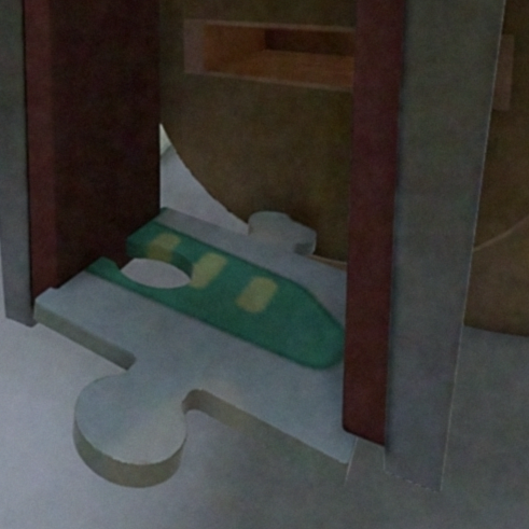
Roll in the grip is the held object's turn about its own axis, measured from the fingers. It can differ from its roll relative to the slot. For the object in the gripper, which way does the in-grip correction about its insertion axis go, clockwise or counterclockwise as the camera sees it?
counterclockwise
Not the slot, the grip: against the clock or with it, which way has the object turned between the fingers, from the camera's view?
with
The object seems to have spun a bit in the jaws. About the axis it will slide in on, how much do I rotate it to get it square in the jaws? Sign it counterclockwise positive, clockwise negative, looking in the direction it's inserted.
7°
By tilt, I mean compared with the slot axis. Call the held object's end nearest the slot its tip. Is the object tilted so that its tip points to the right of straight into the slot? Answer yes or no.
no
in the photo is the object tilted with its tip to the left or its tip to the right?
left
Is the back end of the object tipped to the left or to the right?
right
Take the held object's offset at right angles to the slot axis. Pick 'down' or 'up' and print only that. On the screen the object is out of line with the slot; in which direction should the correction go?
up
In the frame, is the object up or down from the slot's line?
It's down from the line in the frame.
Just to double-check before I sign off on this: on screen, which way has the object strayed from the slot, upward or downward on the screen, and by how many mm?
Downward, 23.1 mm
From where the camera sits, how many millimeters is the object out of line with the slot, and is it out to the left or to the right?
2.7 mm, to the left
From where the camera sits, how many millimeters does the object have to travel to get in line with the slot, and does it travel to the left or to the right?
2.7 mm, to the right
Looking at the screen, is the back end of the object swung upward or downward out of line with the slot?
upward
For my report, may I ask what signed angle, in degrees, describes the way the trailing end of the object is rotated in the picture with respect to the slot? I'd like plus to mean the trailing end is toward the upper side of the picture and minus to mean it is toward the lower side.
+2°
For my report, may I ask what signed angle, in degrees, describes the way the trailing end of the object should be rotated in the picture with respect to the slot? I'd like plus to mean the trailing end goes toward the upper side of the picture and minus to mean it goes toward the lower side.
-2°
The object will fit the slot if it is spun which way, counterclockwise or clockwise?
counterclockwise
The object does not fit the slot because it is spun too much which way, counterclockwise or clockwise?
clockwise
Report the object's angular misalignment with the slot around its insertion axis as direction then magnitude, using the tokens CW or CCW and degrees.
CW 7
